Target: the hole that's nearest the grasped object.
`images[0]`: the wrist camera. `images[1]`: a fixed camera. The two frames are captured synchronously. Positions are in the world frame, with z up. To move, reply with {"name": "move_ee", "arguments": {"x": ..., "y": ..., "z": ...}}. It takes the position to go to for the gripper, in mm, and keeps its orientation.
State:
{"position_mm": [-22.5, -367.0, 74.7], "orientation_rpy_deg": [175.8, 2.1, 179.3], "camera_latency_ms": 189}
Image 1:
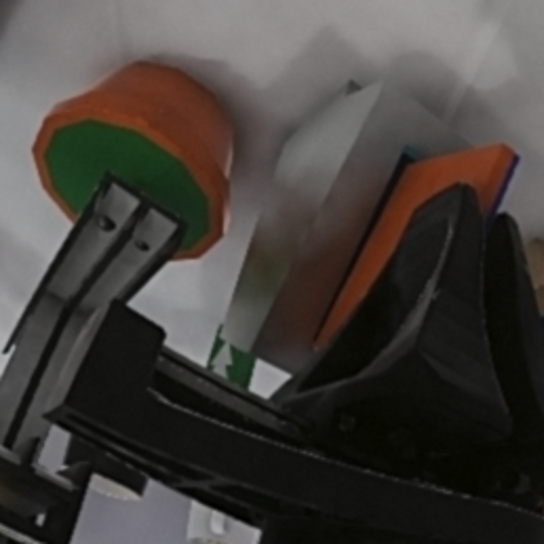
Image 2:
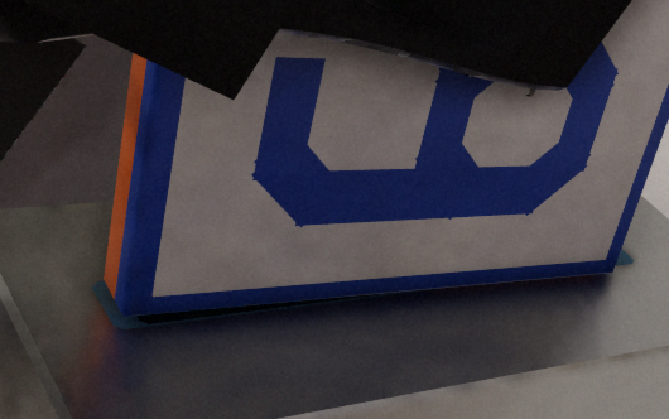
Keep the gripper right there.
{"name": "move_ee", "arguments": {"x": -22.5, "y": -367.0, "z": 74.7}}
